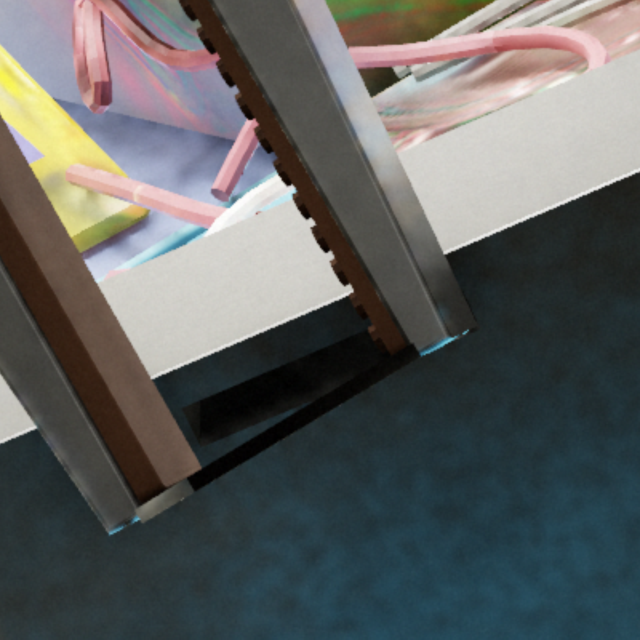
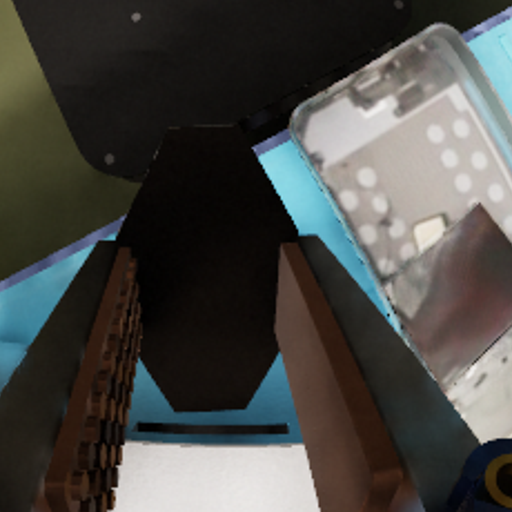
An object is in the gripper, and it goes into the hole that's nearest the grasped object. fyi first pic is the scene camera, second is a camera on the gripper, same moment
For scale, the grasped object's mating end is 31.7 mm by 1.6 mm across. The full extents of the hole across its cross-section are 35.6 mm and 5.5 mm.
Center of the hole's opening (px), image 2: [210, 429]
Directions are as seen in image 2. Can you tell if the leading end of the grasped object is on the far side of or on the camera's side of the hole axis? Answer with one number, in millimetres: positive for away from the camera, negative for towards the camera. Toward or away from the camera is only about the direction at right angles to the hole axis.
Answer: 1.9
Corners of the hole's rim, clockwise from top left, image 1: [181, 408], [462, 289], [480, 329], [201, 447]
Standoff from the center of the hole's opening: 4.5 mm
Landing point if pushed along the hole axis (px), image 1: [337, 382]
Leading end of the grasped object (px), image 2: [210, 409]
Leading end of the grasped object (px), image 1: [339, 397]
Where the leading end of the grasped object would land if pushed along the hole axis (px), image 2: [210, 426]
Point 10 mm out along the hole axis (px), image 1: [334, 402]
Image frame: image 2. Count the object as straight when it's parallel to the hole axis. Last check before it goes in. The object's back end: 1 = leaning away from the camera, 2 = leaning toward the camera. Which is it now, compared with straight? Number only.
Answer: 2
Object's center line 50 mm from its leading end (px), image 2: [206, 203]
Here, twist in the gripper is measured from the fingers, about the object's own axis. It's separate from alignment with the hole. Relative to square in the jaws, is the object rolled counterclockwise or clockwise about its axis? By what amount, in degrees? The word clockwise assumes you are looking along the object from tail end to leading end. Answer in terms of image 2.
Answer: Counterclockwise, 1°
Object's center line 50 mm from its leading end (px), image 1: [266, 439]
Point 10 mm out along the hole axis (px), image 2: [209, 390]
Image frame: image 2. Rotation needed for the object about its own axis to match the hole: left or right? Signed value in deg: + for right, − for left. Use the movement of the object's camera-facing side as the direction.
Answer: -9
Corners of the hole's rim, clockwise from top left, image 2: [137, 421], [287, 423], [289, 433], [131, 431]
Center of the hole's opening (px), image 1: [330, 369]
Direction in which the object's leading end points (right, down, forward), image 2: [0.05, 0.96, 0.28]
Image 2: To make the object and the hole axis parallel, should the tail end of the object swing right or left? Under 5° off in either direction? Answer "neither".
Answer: neither
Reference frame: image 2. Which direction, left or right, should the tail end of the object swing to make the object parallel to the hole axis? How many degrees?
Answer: Left, 1°
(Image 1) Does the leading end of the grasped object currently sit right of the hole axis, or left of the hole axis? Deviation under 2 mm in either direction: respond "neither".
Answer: neither
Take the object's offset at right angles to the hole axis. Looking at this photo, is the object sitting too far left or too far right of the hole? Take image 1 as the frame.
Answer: It's sitting too far right.
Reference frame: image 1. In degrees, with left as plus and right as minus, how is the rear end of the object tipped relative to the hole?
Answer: +9°
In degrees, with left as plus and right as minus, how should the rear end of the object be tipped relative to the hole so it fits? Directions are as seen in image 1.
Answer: -9°
